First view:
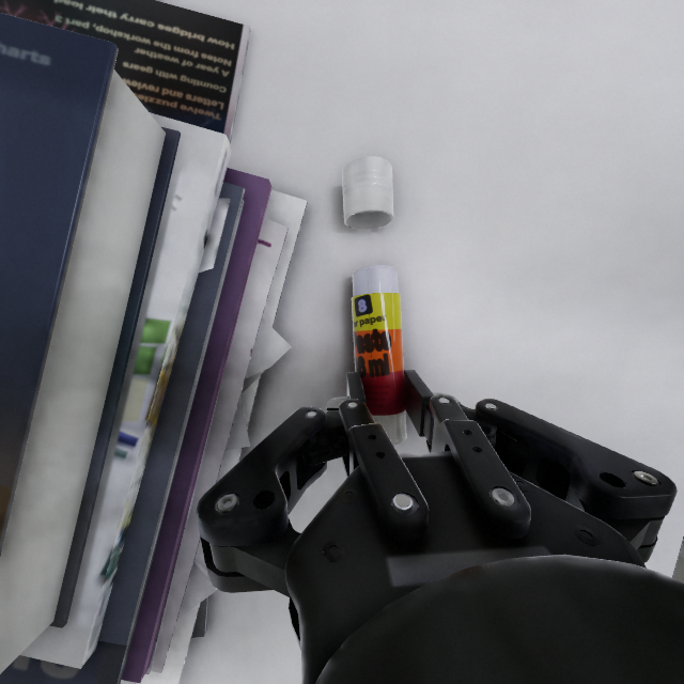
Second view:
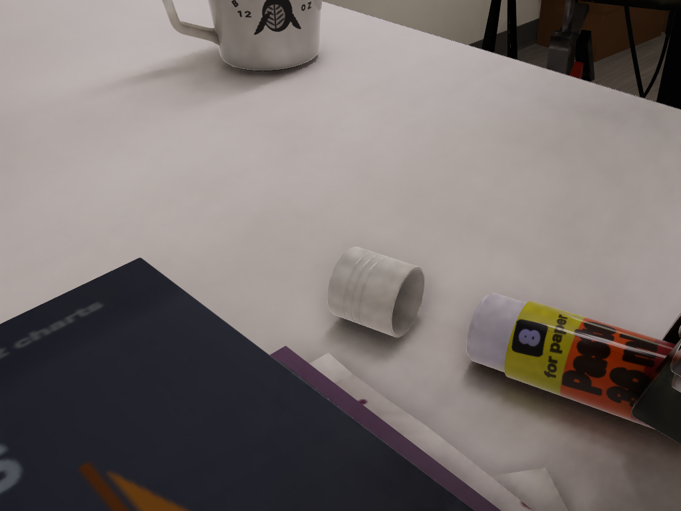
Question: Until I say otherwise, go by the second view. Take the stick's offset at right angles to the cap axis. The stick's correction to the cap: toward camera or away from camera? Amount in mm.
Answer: Toward camera, 3.0 mm.
